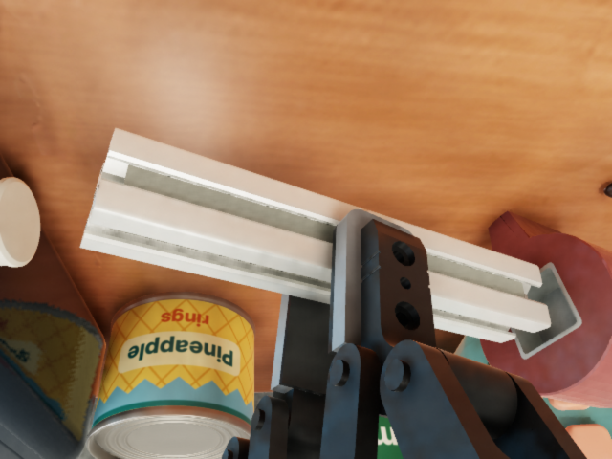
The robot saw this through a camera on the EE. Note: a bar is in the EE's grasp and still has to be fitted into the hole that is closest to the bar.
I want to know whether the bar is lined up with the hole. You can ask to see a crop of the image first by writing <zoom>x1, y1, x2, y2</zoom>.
<zoom>372, 170, 612, 410</zoom>
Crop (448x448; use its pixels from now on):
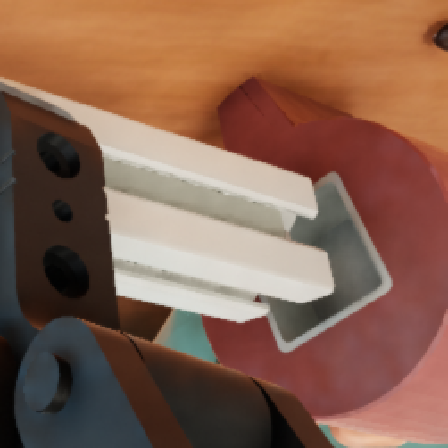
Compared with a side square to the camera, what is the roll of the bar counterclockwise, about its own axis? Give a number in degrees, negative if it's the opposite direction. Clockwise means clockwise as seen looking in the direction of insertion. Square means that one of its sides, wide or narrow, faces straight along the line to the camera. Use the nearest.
30
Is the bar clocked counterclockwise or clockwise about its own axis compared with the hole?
clockwise
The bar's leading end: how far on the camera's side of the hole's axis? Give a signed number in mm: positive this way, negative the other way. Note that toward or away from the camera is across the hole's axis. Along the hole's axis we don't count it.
2.1
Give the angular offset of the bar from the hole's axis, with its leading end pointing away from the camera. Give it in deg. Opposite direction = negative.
1
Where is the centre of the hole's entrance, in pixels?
(308, 261)
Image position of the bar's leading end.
(272, 250)
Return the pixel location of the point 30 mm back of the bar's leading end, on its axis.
(142, 215)
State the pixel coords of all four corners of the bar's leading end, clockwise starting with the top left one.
(217, 215), (310, 174), (335, 292), (235, 324)
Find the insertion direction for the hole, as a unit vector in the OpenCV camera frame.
[0.88, 0.27, 0.40]
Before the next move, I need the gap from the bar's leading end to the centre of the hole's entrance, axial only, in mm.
11.8 mm
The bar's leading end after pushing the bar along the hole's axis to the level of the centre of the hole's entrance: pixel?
(318, 264)
